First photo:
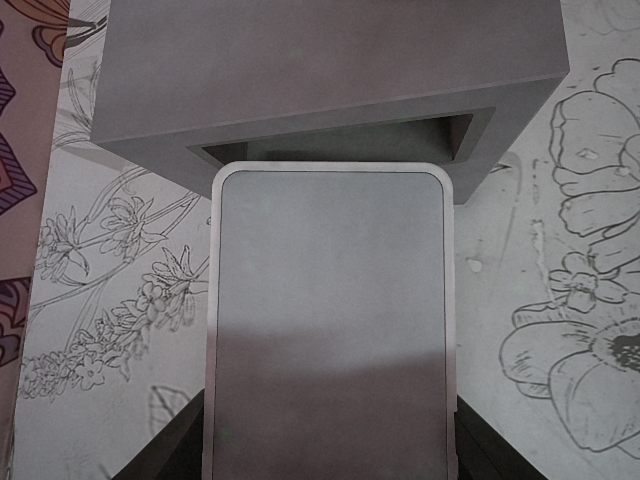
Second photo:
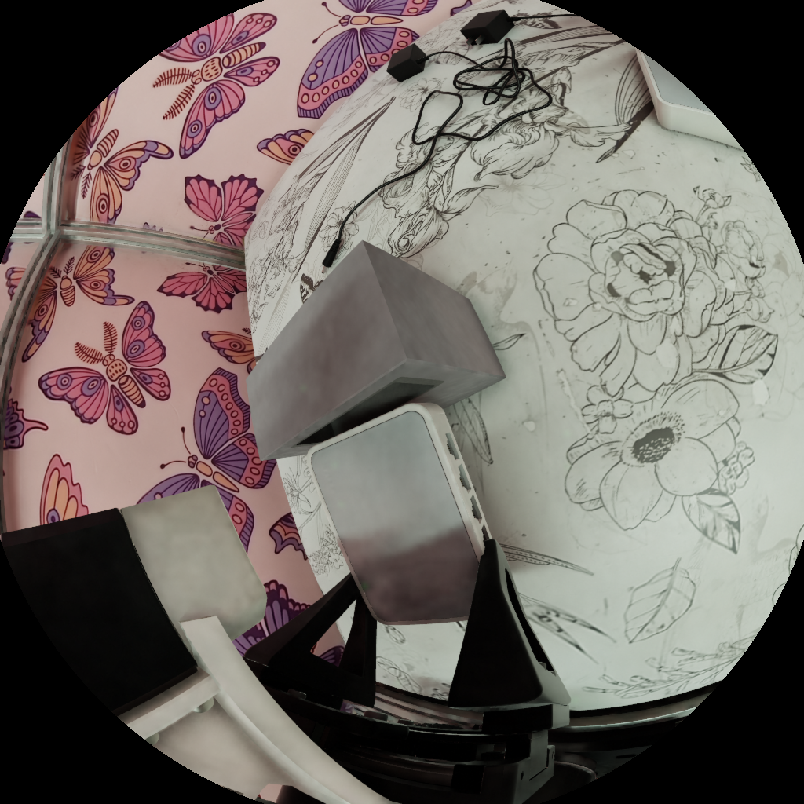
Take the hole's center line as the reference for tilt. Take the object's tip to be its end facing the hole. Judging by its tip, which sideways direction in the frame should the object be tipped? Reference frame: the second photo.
Right

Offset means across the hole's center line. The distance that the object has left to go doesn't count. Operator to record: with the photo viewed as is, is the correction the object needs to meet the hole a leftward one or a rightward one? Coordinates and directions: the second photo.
Leftward

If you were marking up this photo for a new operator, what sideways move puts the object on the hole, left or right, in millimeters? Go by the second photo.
Left, 2.9 mm

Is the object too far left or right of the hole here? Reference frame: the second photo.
right

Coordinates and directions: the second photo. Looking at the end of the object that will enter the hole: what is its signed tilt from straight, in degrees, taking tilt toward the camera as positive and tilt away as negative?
5°

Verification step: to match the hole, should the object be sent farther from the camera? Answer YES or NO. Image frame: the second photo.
NO
